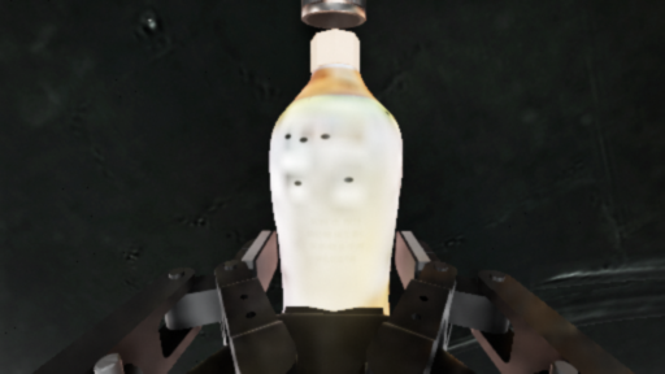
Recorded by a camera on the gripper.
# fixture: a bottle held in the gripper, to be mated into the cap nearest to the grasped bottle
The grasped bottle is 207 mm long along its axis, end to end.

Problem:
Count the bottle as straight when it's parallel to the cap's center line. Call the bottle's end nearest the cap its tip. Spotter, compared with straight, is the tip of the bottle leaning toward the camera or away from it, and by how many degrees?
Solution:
Away from the camera, 14°
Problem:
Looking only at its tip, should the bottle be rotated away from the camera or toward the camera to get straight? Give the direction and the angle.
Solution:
Toward the camera, 14°
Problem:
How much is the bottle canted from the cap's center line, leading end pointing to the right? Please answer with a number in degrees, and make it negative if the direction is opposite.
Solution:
-1
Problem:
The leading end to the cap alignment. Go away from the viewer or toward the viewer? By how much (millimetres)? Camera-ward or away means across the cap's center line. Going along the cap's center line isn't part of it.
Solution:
Unclear from this view: probably between 8 mm toward and 3 mm away. I'd look again from closer, or from another side.
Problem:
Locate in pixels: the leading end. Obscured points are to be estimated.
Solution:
(335, 41)
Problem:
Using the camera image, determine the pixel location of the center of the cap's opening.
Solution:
(333, 20)
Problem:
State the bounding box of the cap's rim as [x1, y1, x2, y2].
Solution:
[306, 12, 360, 27]
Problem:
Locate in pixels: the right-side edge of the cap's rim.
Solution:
(360, 20)
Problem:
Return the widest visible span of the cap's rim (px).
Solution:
54 px
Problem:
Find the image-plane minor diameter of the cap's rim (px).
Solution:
15 px
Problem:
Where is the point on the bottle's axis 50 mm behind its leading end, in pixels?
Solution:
(335, 139)
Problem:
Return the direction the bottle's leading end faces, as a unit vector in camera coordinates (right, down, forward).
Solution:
[0.00, -1.00, -0.06]
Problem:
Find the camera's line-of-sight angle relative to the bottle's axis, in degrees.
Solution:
65°
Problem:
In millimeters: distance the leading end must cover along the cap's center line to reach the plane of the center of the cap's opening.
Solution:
8 mm
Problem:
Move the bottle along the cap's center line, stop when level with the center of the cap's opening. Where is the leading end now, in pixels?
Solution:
(335, 23)
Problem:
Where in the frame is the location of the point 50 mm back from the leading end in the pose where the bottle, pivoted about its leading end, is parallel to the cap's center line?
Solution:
(333, 139)
